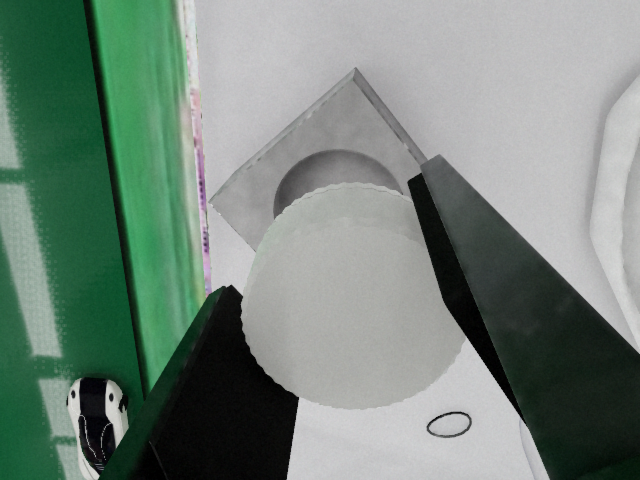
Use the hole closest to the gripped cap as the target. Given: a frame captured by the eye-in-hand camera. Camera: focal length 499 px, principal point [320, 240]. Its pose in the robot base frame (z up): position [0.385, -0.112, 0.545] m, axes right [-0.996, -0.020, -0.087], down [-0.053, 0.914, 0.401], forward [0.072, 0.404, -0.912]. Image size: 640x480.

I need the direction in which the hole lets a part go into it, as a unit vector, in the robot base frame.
[0.00, 0.00, -1.00]
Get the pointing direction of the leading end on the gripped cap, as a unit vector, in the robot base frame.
[0.03, -0.01, -1.00]
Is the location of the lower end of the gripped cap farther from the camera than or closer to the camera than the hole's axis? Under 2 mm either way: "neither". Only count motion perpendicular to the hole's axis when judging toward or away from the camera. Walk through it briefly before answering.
Leading end at [353, 273], hole at [338, 214]
Gap along the axis ≈ 61.3 mm
Pushed straight in, it lands at [358, 182]
Its miss has a component of 34.1 px closer to the camera
Scale that way ≈ 3.0 px/mm
Offset = 34.1 / 3.0 = 11.4 mm
=> closer
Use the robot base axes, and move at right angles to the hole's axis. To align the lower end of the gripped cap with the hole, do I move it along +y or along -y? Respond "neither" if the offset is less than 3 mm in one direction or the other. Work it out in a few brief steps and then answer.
Move right ≈ -5.1 mm, along [-1.00, 0.06, 0.00]
Move farther from the camera ≈ 11.4 mm, along [0.06, 1.00, 0.00]
y: -5.1 × 0.06 + 11.4 × 1.0 = 11.1 mm
=> +y
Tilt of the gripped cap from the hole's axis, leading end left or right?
left
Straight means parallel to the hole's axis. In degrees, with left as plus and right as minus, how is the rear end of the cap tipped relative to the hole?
-2°
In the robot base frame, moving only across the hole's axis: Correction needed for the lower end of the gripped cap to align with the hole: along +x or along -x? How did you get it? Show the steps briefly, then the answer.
Move right ≈ -5.1 mm, along [-1.00, 0.06, 0.00]
Move farther from the camera ≈ 11.4 mm, along [0.06, 1.00, 0.00]
x: -5.1 × -1.0 + 11.4 × 0.06 = 5.8 mm
=> +x
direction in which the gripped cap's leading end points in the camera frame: [0.06, -0.41, 0.91]
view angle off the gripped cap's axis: 28°
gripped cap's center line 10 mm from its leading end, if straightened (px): [351, 298]
